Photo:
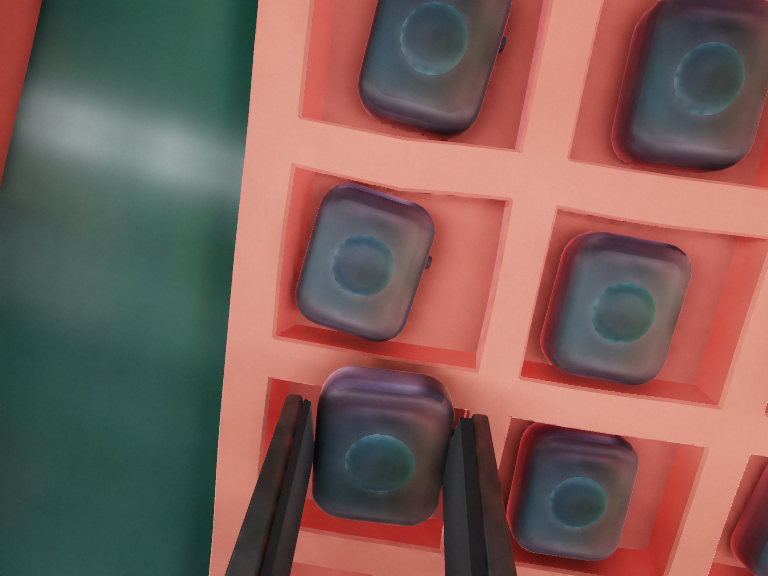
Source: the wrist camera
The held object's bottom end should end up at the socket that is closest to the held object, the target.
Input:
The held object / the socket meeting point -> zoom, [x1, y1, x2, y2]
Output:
[210, 146, 640, 576]
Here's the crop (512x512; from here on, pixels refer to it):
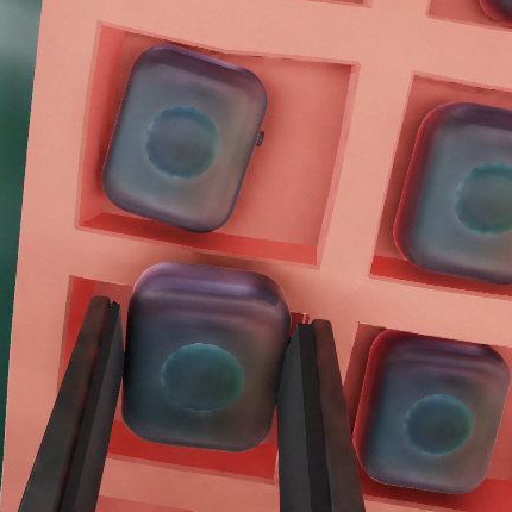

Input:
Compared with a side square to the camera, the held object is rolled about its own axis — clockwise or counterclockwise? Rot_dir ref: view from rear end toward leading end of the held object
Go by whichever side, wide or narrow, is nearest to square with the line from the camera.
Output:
clockwise

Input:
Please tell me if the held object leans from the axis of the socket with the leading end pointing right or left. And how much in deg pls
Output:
left, 1°

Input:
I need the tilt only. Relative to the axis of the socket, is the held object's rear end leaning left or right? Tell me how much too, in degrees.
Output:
right, 1°

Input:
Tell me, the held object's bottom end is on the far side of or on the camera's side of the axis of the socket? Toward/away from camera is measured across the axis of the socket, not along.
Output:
camera's side

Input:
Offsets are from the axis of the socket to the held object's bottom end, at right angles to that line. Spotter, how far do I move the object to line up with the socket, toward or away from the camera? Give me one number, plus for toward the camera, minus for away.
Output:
-19.2 mm

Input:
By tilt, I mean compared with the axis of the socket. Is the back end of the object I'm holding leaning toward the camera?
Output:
No.

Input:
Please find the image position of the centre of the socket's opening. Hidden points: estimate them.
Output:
(177, 383)

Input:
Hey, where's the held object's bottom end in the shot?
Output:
(204, 345)

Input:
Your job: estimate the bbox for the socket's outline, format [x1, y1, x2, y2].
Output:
[52, 275, 310, 484]

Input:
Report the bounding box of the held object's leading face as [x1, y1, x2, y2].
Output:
[125, 254, 292, 426]

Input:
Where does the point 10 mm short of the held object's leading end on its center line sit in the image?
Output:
(202, 372)

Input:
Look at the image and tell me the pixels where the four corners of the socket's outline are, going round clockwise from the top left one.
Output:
(72, 275), (310, 315), (275, 484), (52, 446)

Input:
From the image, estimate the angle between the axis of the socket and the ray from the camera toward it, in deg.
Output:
34°

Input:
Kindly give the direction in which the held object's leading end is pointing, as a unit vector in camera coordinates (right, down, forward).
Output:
[0.04, -0.29, 0.95]

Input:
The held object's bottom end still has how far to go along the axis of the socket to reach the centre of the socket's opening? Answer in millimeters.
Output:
10.9 mm

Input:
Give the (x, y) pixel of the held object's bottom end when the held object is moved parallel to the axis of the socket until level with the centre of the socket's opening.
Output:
(205, 325)

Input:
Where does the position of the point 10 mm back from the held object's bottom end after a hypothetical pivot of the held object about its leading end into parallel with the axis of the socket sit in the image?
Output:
(202, 367)
